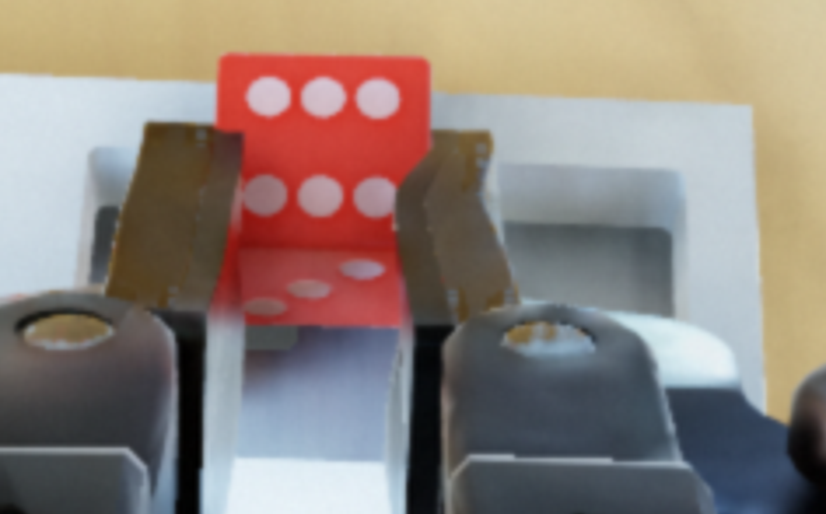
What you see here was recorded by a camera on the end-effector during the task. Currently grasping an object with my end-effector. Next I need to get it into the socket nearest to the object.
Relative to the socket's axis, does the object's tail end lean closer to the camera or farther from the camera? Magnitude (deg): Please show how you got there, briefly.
Bottom at (323, 234)
10 mm back along its center line: (322, 176)
If it were straight, that would be at (323, 164)
The difference has a component of 11.7 px closer to the camera
At about 12.22 px/mm, that's 11.7 / 12.22 = 1.0 mm
Its tail end leans asin(1.0 / 10) = 6° that way, so its bottom points farther from the camera
Final answer: 6 deg closer

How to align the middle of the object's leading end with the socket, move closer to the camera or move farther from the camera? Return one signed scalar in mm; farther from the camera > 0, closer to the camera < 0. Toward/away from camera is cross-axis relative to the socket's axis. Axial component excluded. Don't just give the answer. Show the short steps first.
Bottom at (323, 234), socket at (190, 245)
Gap along the axis ≈ 3.6 mm
Pushed straight in, it lands at (323, 258)
Its miss has a component of 17.8 px closer to the camera
Scale that way ≈ 11.71 px/mm
Offset = 17.8 / 11.71 = 1.5 mm
Final answer: 1.5
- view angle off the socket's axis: 29 deg
